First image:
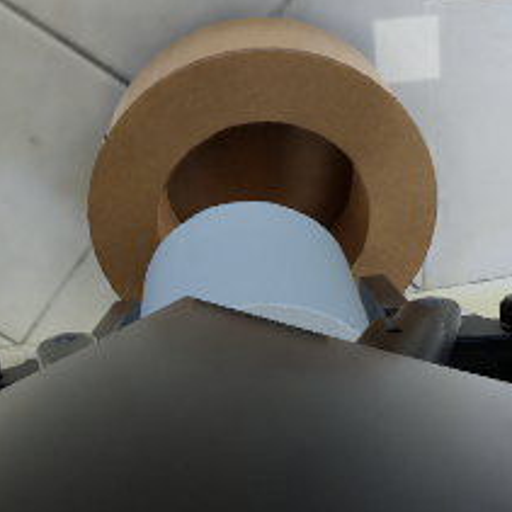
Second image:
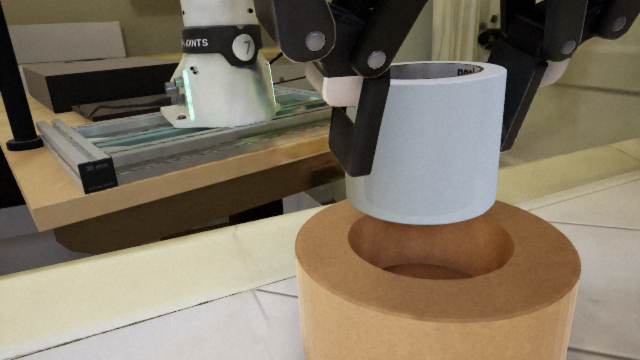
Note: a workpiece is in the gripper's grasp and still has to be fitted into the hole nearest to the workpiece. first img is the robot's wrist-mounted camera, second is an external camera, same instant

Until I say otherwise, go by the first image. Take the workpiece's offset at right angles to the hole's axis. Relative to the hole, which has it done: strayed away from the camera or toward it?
away
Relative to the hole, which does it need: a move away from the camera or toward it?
toward
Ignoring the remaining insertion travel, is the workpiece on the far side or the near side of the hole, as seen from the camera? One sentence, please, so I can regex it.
It is on the far side.
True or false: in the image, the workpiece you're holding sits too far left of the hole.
True
